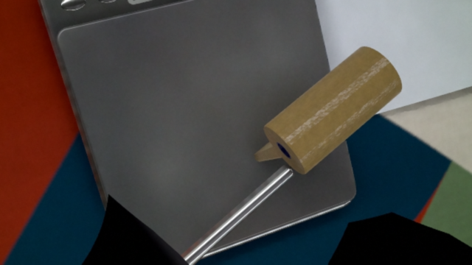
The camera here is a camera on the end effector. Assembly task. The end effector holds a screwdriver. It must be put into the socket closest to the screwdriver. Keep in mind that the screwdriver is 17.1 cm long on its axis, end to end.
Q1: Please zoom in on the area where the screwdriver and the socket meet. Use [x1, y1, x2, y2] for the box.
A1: [220, 120, 340, 240]
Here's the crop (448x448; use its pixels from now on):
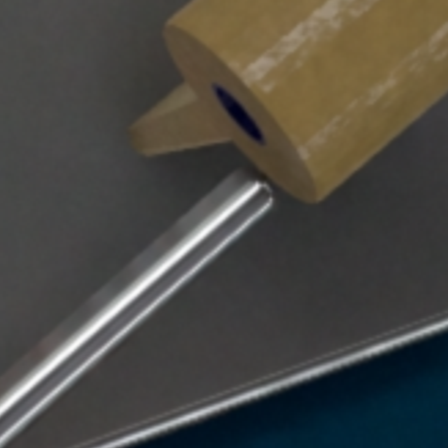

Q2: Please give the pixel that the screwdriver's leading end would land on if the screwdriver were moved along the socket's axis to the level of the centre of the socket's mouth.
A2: [279, 168]

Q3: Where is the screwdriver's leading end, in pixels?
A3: [265, 181]

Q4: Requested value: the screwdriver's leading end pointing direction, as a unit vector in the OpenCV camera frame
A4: [0.75, -0.64, 0.16]

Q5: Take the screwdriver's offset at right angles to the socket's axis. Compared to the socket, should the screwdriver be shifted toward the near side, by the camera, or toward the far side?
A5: Toward the near side, 1.7 mm.

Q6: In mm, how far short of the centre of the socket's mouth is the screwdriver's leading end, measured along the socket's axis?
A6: 1.5 mm

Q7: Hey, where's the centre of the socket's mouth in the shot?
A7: [238, 114]
